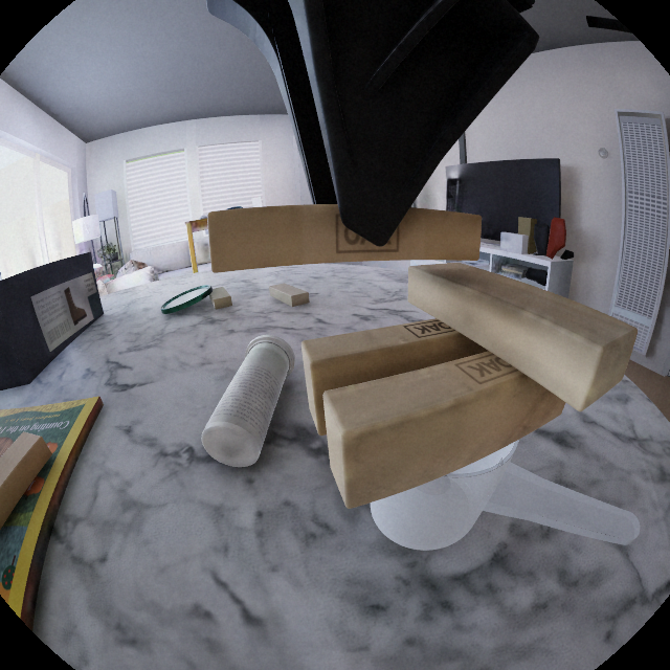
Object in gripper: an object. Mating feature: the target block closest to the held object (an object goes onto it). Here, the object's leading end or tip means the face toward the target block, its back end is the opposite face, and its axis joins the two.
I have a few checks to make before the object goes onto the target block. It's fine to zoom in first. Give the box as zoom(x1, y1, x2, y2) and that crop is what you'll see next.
zoom(140, 70, 520, 450)
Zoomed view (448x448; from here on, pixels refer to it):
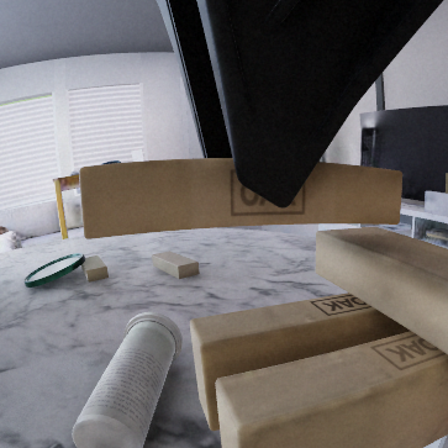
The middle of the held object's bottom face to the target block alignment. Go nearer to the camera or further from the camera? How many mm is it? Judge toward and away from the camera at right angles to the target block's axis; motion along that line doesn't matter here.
nearer, 9.2 mm
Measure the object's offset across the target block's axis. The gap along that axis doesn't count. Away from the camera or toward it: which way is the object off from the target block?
away
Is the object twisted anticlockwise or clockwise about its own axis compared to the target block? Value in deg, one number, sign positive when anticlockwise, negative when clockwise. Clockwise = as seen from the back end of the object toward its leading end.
0.4
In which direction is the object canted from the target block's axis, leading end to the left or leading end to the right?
left
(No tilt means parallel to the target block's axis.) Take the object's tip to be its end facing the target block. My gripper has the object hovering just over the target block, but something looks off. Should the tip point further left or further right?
Further right.
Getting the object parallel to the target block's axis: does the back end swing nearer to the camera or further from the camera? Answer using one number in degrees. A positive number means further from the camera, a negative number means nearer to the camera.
-1.9
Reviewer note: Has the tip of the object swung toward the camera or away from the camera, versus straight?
The tip has swung 1.9° toward the camera.
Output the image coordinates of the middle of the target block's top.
x=284, y=314
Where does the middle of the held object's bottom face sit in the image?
x=249, y=219
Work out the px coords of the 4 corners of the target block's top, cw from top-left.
x=188, y=317, x=344, y=291, x=376, y=311, x=200, y=345
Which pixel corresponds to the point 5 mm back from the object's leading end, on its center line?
x=249, y=199
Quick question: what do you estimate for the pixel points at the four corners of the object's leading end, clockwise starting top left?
x=95, y=225, x=347, y=213, x=400, y=225, x=83, y=240
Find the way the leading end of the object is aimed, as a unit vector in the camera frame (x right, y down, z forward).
[0.02, 0.93, 0.37]
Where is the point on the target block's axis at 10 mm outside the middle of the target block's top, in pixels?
x=284, y=274
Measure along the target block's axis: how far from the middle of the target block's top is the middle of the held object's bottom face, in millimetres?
21.3 mm
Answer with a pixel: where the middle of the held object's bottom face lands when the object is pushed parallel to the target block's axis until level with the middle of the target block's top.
x=252, y=300
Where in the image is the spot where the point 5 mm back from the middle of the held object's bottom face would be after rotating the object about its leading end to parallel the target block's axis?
x=248, y=199
